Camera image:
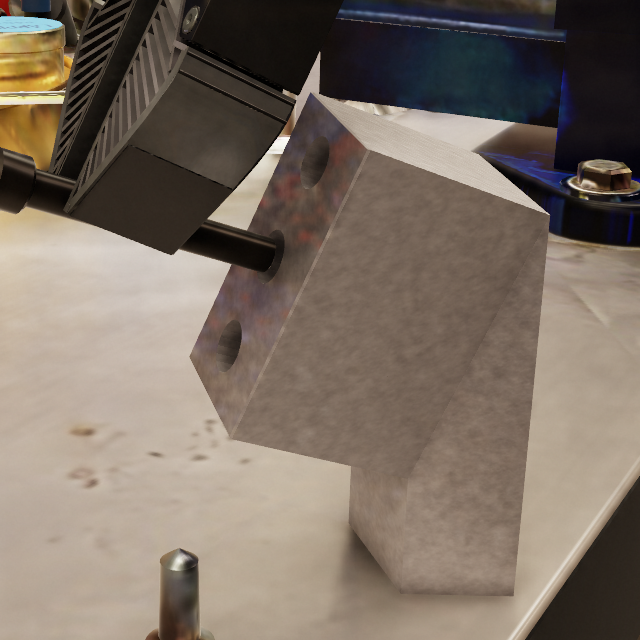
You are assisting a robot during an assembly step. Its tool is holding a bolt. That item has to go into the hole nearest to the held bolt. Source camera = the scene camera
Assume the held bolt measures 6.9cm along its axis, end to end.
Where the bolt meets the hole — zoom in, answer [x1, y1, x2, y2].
[150, 170, 290, 310]
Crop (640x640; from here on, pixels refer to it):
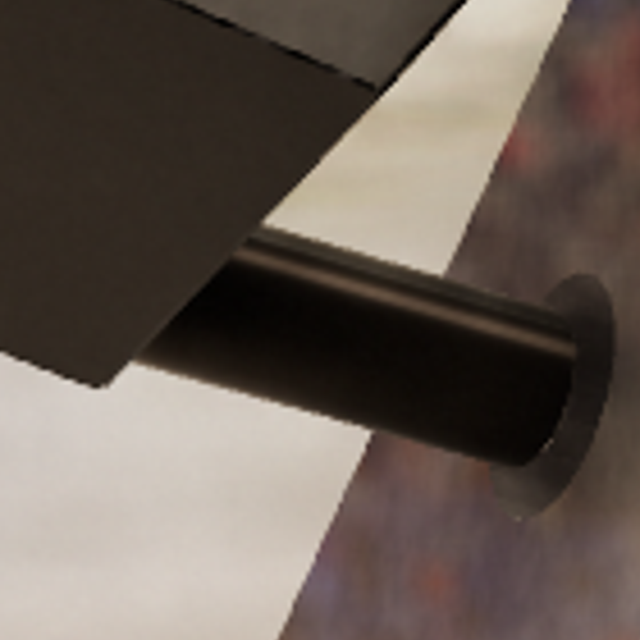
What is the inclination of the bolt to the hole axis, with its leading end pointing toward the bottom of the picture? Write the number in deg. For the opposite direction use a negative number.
-1
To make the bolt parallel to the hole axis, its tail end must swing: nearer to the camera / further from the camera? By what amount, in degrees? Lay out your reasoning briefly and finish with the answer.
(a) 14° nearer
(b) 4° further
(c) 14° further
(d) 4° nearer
If it were straight, the bolt would be seen about 65° from end-on
It's seen about 61° from end-on
Its tail end leans 65 - 61 = 4° nearer to the camera, so its leading end points further from the camera
=> b
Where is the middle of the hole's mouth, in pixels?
(551, 395)
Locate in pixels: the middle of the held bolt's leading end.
(538, 390)
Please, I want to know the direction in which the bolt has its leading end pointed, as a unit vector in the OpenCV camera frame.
[0.82, 0.21, 0.53]
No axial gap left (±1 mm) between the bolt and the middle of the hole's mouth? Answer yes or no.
Yes
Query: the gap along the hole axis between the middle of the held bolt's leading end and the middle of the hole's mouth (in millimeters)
0.8
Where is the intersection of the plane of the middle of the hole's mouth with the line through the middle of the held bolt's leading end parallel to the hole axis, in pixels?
(551, 394)
